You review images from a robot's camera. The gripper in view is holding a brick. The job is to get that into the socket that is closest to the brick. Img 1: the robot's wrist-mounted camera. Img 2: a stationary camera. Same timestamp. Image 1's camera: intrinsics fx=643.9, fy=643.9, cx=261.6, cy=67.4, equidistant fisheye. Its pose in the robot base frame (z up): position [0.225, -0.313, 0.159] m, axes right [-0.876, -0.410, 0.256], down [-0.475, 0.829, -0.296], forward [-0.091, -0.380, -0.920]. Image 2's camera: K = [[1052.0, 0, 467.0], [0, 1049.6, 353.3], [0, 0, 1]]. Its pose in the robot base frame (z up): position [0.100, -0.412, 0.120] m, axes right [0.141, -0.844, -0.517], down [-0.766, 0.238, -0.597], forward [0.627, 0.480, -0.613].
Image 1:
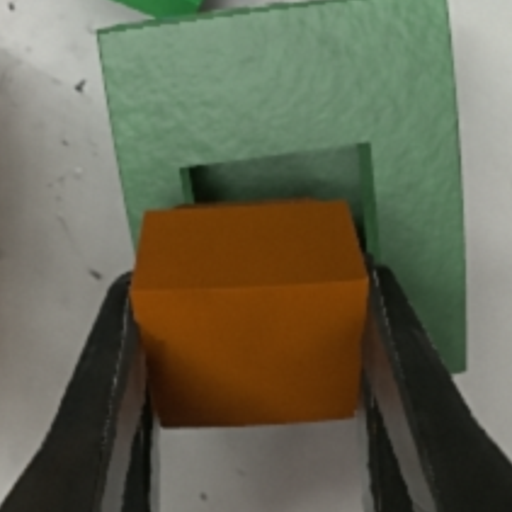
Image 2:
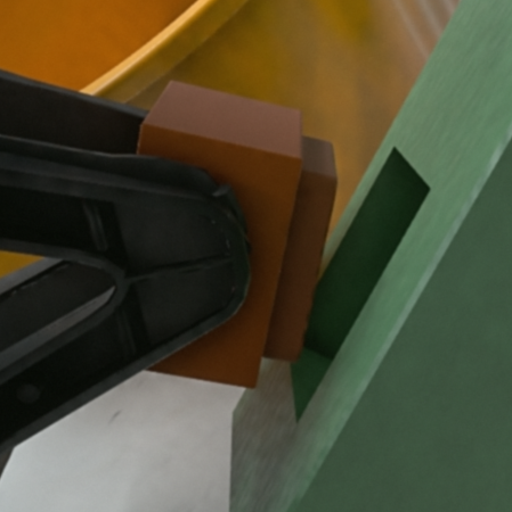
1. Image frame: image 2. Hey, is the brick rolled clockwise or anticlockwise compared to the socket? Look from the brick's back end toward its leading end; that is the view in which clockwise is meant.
clockwise
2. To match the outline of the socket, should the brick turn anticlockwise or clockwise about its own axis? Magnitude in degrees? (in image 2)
anticlockwise, 5°
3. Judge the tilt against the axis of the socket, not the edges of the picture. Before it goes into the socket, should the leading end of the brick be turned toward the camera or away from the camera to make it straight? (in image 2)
away
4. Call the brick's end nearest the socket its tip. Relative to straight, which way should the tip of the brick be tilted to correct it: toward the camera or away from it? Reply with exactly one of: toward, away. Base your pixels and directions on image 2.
away
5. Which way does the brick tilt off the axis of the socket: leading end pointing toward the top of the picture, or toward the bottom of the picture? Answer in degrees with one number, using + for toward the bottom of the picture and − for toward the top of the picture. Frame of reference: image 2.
-16
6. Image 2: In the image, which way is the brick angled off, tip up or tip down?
Tip up
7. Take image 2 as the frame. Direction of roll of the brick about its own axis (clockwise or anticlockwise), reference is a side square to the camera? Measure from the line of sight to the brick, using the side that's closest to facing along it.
clockwise
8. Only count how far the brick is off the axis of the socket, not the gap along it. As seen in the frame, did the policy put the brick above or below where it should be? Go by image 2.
Above
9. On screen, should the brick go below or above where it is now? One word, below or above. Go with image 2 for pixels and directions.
below
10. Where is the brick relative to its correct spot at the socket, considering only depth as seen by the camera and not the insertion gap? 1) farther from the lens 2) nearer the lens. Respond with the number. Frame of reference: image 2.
1
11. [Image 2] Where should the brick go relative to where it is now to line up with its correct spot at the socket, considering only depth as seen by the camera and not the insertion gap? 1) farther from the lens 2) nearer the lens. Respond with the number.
2
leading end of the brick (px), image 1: (248, 261)
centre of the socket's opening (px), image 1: (286, 244)
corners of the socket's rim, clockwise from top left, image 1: (178, 167), (370, 141), (384, 310), (208, 335)
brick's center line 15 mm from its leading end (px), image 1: (251, 322)
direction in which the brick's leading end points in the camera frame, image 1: [-0.05, -0.39, 0.92]
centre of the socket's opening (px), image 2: (349, 273)
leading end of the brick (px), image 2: (315, 249)
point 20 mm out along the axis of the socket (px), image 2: (214, 204)
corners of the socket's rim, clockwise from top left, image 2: (394, 145), (431, 188), (296, 424), (287, 338)
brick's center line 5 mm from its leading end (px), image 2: (280, 242)
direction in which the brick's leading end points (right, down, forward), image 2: [0.96, 0.18, 0.23]
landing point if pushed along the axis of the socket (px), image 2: (343, 263)
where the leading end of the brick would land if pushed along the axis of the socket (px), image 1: (248, 252)
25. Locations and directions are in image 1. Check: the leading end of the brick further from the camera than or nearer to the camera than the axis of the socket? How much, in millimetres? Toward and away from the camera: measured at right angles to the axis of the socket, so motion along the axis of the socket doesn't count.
further, 0.5 mm
